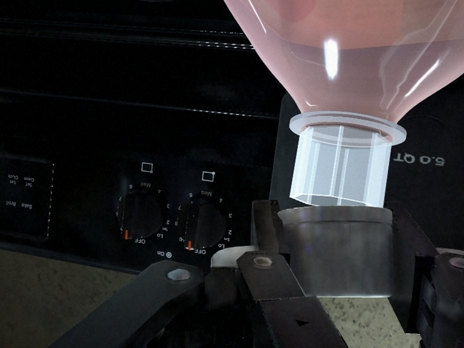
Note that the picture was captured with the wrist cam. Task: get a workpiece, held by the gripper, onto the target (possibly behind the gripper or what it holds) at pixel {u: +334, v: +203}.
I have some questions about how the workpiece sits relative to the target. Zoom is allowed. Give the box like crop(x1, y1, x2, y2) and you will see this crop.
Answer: crop(240, 120, 440, 320)
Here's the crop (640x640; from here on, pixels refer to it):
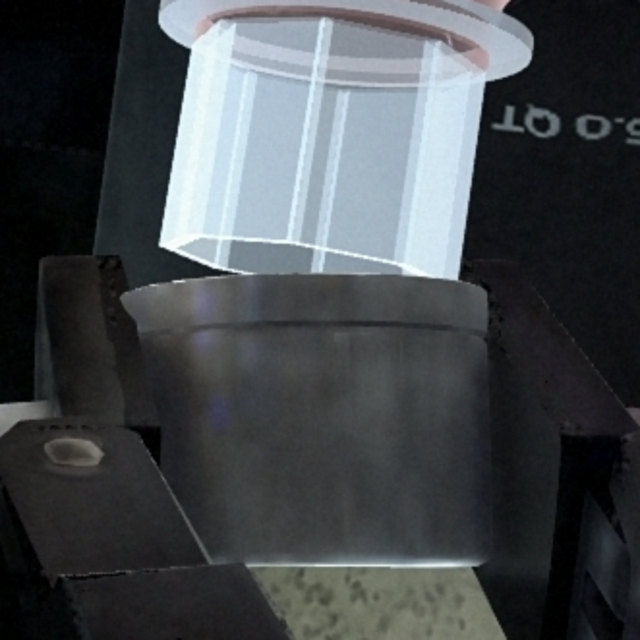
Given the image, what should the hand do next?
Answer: Swing the workpiece's back end 10 deg left, pivoting on its leading end. Shift the workpiece 4.1 mm farther from the camera. Then push it straight on.
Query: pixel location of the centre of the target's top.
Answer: (302, 267)
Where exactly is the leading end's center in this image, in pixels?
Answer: (297, 293)
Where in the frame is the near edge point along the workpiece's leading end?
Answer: (301, 264)
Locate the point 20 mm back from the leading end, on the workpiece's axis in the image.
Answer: (307, 526)
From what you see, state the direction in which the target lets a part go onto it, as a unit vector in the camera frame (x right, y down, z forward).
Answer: [0.17, -0.97, 0.18]
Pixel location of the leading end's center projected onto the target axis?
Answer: (297, 300)
